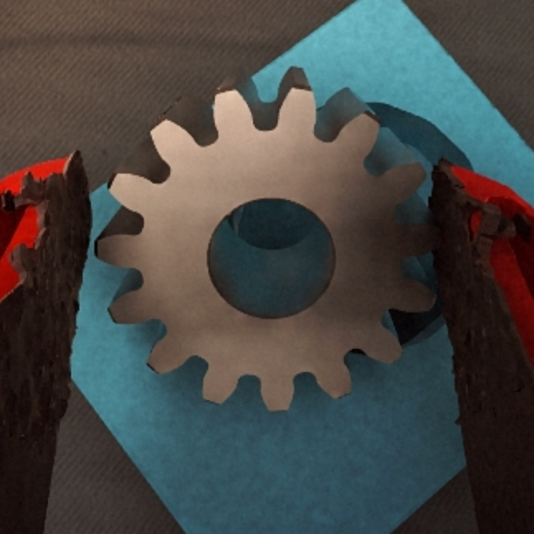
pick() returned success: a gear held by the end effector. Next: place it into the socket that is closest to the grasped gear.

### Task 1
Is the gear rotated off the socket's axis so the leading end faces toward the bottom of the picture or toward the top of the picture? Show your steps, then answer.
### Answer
Leading end at (272,203)
20 mm back along its center line: (271,245)
If it were straight, that would be at (273,170)
The difference has a component of 70.7 px toward the bottom of the picture
At about 7.63 px/mm, that's 70.7 / 7.63 = 9.3 mm
Its tail end leans asin(9.3 / 20) = 28° that way, so its leading end points toward the top of the picture
So: up
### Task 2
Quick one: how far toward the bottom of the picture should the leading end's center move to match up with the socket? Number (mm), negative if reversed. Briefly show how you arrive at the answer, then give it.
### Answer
Leading end at (272,203), socket at (363,223)
Gap along the axis ≈ 11.0 mm
Pushed straight in, it lands at (272,217)
Its miss has a component of 5.3 px toward the top of the picture
Scale that way ≈ 5.74 px/mm
Offset = 5.3 / 5.74 = 0.9 mm
So: 0.9
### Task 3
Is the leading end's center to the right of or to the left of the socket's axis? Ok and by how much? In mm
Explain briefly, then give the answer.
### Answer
Leading end at (272,203), socket at (363,223)
Gap along the axis ≈ 11.0 mm
Pushed straight in, it lands at (272,217)
Its miss has a component of 90.7 px to the left
Scale that way ≈ 5.83 px/mm
Offset = 90.7 / 5.83 = 15.6 mm
So: left, 15.6 mm
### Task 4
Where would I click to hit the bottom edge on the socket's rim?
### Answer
(365,355)
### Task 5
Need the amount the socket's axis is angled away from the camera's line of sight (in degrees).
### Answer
13°
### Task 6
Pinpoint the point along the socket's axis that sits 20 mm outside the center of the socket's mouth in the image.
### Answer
(381,198)
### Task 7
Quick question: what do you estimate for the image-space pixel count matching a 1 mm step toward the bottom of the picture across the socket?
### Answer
5.7
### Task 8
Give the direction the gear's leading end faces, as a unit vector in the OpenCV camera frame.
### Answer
[-0.05, -0.29, 0.96]
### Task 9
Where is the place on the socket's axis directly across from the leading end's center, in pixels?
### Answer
(372,210)
